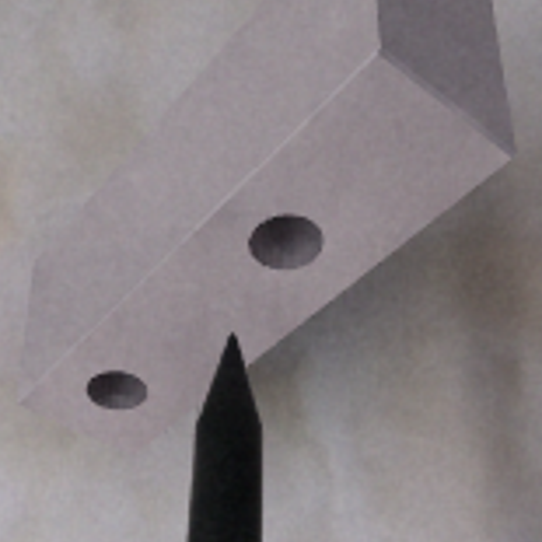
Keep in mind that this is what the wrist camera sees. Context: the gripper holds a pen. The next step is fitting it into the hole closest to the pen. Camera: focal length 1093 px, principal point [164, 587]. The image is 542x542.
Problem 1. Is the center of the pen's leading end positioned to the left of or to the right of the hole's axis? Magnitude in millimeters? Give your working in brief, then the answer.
Leading end at [232, 332], hole at [286, 243]
Gap along the axis ≈ 7.8 mm
Pushed straight in, it lands at [233, 285]
Its miss has a component of 52.8 px to the left
Scale that way ≈ 8.13 px/mm
Offset = 52.8 / 8.13 = 6.5 mm
Answer: left, 6.5 mm
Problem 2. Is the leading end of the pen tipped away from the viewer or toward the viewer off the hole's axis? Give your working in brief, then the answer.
If it were straight, the pen would be seen about 49° from end-on
It's seen about 45° from end-on
Its back end leans 49 - 45 = 4° toward the viewer, so its leading end points away from the viewer
Answer: away
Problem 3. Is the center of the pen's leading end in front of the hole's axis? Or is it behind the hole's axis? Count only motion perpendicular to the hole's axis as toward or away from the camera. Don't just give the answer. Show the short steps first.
Leading end at [232, 332], hole at [286, 243]
Gap along the axis ≈ 7.8 mm
Pushed straight in, it lands at [233, 285]
Its miss has a component of 40.4 px away from the viewer
Scale that way ≈ 5.9 px/mm
Offset = 40.4 / 5.9 = 6.8 mm
Answer: behind
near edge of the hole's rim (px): [286, 214]
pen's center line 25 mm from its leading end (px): [226, 496]
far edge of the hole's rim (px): [285, 270]
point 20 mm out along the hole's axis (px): [288, 374]
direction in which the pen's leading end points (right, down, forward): [0.06, -0.85, 0.53]
